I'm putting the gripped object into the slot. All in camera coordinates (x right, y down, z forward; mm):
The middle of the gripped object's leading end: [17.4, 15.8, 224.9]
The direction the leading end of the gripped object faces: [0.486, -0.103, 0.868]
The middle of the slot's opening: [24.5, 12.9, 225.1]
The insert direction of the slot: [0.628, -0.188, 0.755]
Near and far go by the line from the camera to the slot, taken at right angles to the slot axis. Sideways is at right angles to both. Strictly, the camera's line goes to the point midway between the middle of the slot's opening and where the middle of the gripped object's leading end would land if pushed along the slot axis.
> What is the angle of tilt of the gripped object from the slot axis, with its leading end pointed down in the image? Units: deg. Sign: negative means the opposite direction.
0.7
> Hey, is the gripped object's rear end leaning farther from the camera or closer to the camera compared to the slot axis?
closer
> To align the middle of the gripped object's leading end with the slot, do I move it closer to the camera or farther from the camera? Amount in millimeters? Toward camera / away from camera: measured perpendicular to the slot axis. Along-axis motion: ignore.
closer, 5.7 mm
